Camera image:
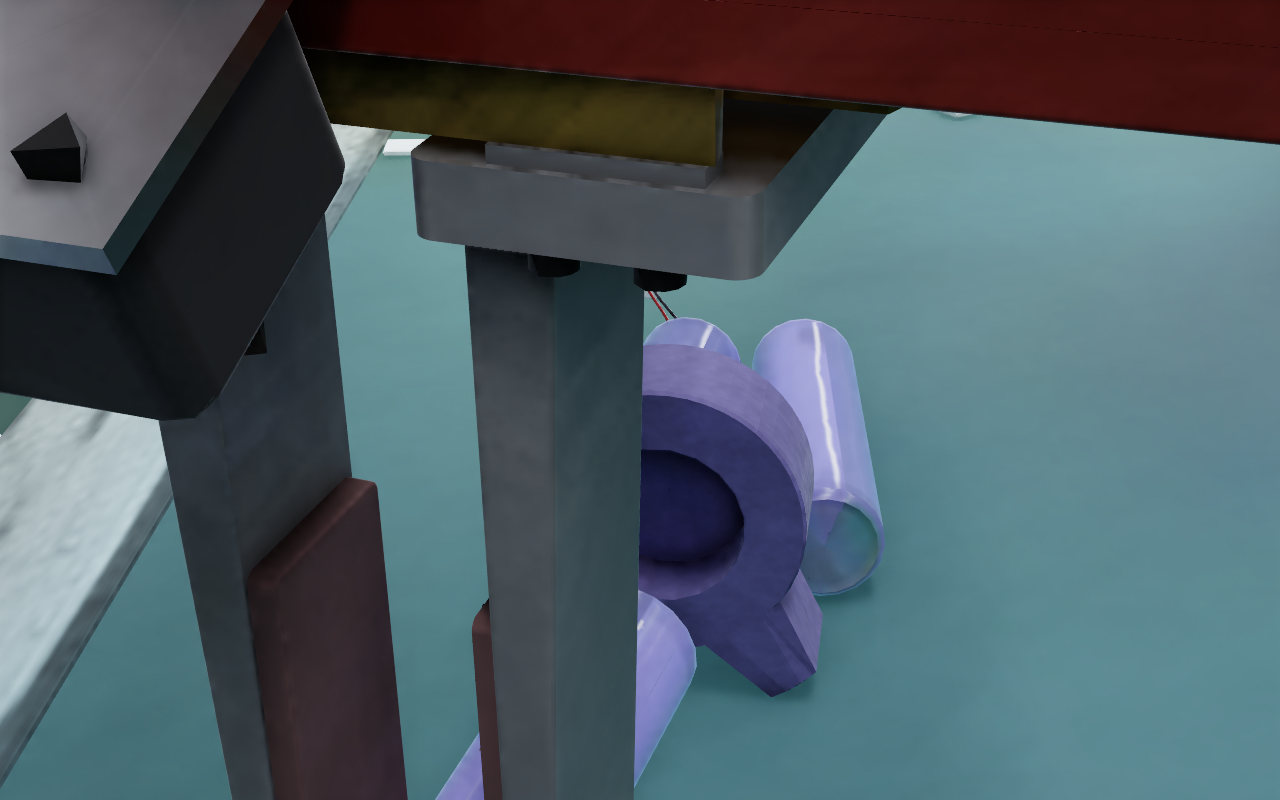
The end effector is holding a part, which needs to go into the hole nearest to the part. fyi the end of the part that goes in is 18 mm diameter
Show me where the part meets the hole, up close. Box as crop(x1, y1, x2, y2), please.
crop(450, 270, 850, 670)
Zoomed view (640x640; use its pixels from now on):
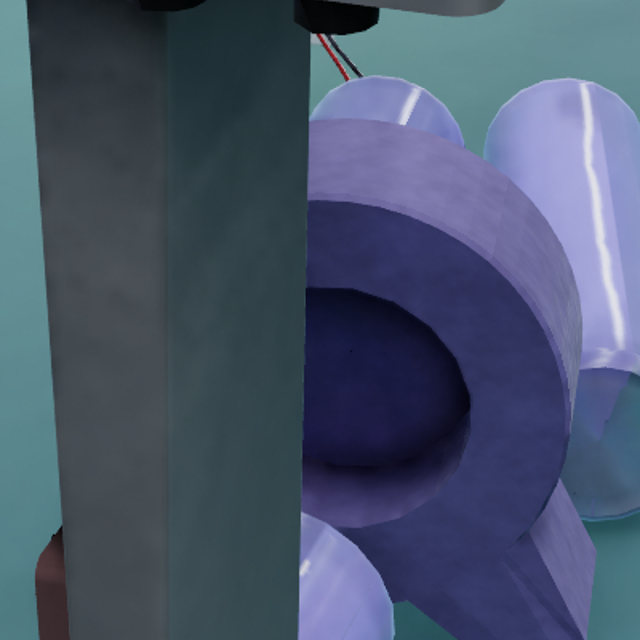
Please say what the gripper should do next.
Tilt the part's rear end 11° to the right and 11° toward the viewer, pivoting on its leading end. Then push it straight in.
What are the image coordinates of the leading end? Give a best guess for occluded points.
[287, 589]
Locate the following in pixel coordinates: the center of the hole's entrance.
[334, 409]
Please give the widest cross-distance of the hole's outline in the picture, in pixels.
272 px
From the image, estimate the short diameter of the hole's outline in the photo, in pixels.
235 px
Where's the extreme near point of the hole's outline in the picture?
[367, 292]
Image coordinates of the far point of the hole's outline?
[302, 522]
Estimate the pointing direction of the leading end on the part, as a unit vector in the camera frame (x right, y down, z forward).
[0.36, -0.52, 0.78]
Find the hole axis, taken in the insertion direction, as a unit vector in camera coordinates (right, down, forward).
[0.15, -0.42, 0.89]
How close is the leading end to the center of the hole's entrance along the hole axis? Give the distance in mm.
27.7 mm
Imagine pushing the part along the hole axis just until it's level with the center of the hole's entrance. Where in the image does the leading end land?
[336, 414]
